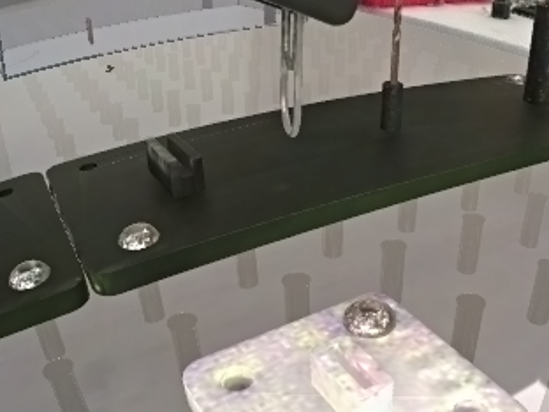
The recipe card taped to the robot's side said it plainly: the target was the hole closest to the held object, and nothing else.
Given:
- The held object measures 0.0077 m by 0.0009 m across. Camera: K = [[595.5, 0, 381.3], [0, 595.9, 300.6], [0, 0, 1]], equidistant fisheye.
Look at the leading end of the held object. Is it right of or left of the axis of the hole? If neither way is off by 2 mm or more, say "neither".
left
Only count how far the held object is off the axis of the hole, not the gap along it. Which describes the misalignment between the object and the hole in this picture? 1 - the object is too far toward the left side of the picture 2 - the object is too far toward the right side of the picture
1
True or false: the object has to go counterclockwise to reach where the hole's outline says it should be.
True.
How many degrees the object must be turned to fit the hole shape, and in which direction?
16° counterclockwise
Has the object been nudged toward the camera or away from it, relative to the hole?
Away from it
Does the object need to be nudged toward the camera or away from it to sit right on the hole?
Toward it
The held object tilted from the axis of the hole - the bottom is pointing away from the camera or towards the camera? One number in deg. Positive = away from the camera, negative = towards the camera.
-1
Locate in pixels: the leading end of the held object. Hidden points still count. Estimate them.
x=290, y=135
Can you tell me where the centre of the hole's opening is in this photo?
x=350, y=364
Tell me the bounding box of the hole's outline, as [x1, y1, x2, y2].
[325, 342, 378, 388]
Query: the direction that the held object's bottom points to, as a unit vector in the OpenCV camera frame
[-0.07, 0.81, 0.58]
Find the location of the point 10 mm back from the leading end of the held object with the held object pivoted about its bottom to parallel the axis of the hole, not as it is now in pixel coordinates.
x=288, y=50
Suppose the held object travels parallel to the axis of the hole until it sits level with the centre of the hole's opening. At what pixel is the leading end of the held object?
x=298, y=350
